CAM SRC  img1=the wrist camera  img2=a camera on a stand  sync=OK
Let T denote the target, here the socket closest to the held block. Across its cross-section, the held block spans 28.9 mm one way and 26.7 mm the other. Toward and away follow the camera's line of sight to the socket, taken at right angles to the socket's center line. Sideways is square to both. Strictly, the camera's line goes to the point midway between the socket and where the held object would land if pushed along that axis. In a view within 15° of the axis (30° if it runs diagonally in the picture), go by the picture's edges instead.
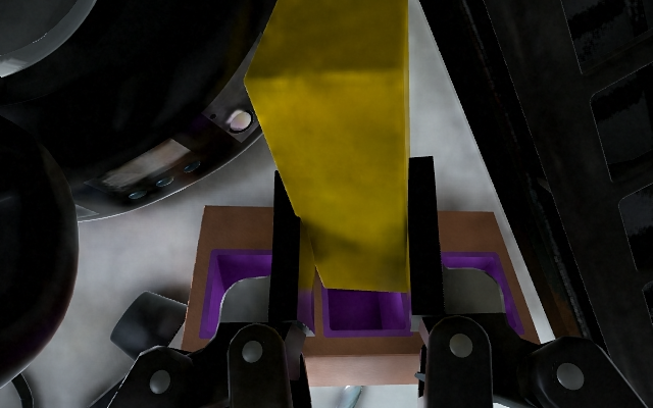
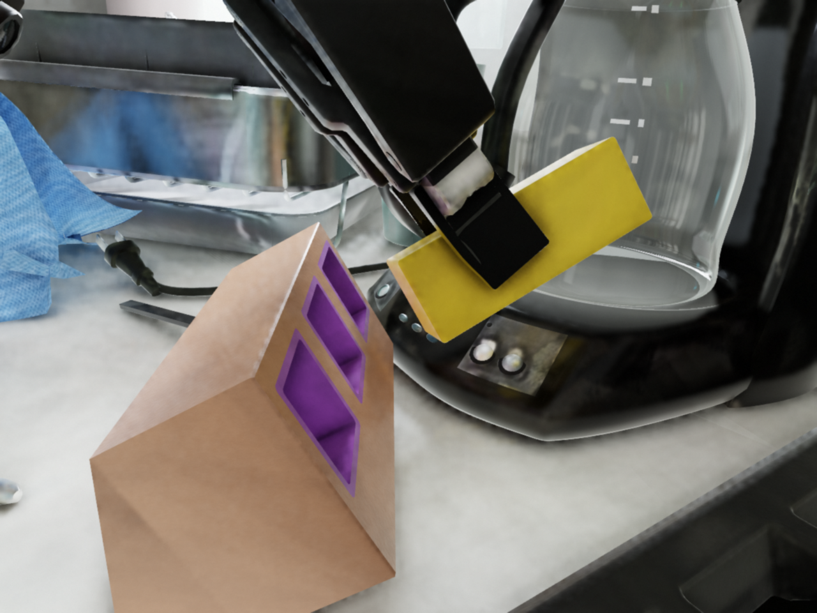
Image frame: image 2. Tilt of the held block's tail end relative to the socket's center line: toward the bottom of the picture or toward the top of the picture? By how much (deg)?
4° up

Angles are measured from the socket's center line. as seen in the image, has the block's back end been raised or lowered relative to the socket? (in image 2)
it's been raised.

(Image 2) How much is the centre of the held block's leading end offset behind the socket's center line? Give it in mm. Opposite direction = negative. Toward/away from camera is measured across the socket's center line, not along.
+3

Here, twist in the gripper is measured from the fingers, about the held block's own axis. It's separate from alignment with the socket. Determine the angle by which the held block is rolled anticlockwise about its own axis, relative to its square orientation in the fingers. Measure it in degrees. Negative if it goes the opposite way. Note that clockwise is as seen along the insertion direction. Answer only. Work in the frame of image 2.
-6

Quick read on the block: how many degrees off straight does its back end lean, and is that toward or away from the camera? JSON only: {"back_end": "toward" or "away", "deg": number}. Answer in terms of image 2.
{"back_end": "away", "deg": 15}

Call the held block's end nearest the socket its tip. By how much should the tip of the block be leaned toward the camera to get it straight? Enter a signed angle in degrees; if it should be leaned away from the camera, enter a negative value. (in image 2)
-15°

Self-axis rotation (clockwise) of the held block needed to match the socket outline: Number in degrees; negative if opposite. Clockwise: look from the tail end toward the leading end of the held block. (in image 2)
-11

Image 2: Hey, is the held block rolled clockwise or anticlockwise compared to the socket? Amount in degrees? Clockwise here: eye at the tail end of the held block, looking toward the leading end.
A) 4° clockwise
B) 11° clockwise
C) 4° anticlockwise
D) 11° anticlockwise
B

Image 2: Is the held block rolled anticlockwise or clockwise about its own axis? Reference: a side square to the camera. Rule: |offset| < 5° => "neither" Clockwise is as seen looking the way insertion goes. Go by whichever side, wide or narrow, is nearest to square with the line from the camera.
Anticlockwise
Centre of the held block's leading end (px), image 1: (368, 251)
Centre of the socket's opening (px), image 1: (364, 290)
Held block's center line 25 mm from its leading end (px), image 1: (361, 205)
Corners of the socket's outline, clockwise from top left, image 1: (325, 255), (394, 256), (406, 329), (329, 330)
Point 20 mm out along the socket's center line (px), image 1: (374, 265)
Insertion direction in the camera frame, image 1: [-0.10, 0.60, 0.79]
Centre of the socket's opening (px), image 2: (336, 336)
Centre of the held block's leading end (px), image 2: (412, 300)
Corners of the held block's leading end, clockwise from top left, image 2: (384, 260), (397, 261), (444, 345), (426, 333)
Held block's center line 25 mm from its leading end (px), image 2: (478, 261)
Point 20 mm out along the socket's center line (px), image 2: (391, 309)
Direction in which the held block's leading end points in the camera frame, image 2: [-0.86, 0.51, -0.11]
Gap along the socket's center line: 27 mm
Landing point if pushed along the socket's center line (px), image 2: (340, 336)
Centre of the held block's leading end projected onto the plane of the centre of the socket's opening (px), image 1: (356, 286)

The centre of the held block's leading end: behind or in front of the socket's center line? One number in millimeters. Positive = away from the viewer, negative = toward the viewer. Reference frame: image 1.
0
